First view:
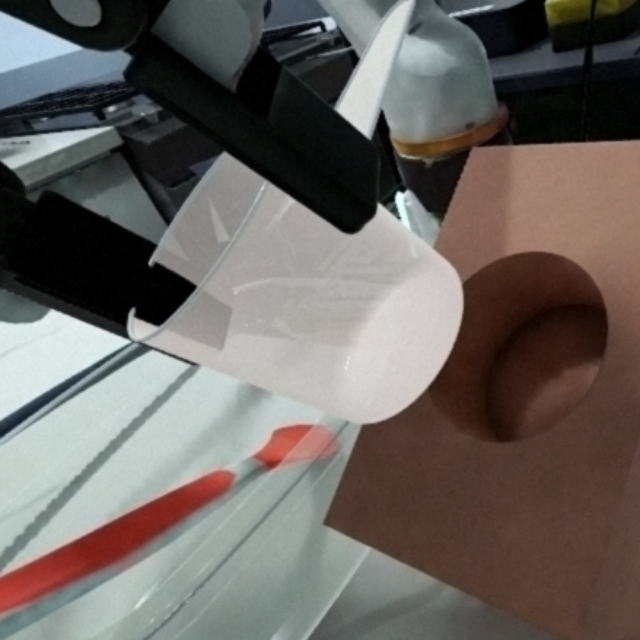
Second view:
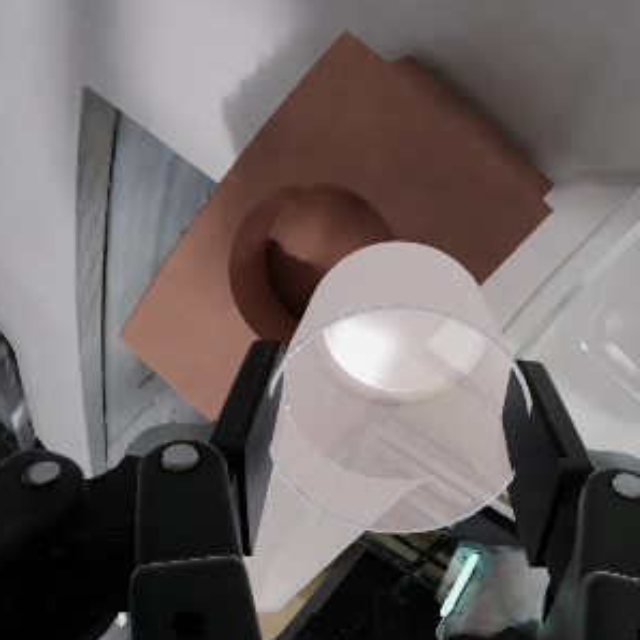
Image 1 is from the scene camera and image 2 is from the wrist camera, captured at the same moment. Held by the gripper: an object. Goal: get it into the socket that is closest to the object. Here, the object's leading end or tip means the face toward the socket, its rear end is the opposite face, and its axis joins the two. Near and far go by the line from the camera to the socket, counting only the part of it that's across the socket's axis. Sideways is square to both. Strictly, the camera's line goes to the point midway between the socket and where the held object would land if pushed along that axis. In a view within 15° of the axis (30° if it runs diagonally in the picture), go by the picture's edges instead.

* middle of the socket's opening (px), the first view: x=509, y=342
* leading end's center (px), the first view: x=401, y=341
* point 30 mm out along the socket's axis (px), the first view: x=432, y=281
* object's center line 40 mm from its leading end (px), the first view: x=243, y=248
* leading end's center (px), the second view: x=398, y=325
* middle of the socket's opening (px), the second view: x=311, y=272
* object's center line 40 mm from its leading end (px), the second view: x=398, y=410
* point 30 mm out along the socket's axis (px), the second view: x=272, y=292
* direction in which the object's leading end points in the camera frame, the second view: [-0.05, -0.52, 0.85]
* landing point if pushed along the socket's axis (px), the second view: x=401, y=319
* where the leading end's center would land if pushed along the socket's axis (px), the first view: x=417, y=351

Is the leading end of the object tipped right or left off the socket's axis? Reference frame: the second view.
left

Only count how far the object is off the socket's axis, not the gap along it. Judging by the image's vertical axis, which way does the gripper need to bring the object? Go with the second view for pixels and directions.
Up

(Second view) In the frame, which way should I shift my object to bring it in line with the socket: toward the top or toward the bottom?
top

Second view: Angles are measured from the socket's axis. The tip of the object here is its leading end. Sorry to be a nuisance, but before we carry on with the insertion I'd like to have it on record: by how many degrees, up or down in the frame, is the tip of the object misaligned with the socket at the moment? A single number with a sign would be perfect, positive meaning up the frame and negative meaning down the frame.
+11°

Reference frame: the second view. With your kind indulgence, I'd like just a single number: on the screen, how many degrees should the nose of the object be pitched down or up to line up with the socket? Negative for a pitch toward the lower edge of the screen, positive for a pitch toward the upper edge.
-11°
